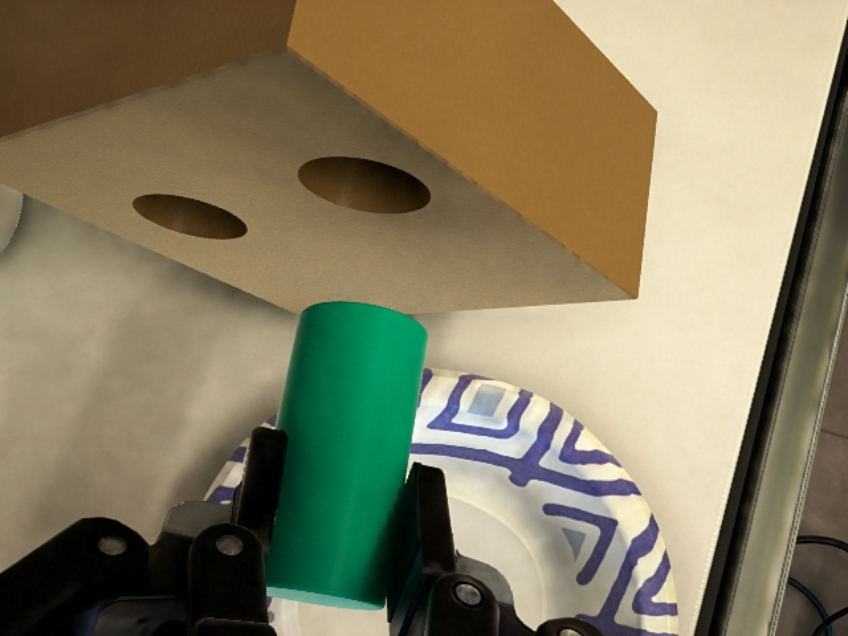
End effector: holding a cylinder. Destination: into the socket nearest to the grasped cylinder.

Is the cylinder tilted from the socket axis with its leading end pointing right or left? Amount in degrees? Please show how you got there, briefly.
Leading end at (364, 326)
50 mm back along its center line: (325, 544)
If it were straight, that would be at (323, 546)
The difference has a component of 0.8 px right
At about 4.68 px/mm, that's 0.8 / 4.68 = 0.2 mm
Its tail end leans asin(0.2 / 50) = 0° that way
Answer: 0°
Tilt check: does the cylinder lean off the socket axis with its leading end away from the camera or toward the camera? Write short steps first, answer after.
If it were straight, the cylinder would be seen about 76° from end-on
It's seen about 70° from end-on
Its tail end leans 76 - 70 = 6° toward the camera, so its leading end points away from the camera
Answer: Away
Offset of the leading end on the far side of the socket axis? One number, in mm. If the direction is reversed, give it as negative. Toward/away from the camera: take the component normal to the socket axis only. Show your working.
Leading end at (364, 326), socket at (364, 186)
Gap along the axis ≈ 32.4 mm
Pushed straight in, it lands at (387, 196)
Its miss has a component of 5.2 px away from the camera
Scale that way ≈ 1.61 px/mm
Offset = 5.2 / 1.61 = 3.2 mm
Answer: 3.2
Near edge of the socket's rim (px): (368, 159)
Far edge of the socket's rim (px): (360, 210)
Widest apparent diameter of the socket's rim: 135 px
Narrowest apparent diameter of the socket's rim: 51 px
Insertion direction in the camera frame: [0.16, -0.95, 0.27]
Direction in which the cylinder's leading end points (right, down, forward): [0.14, -0.92, 0.36]
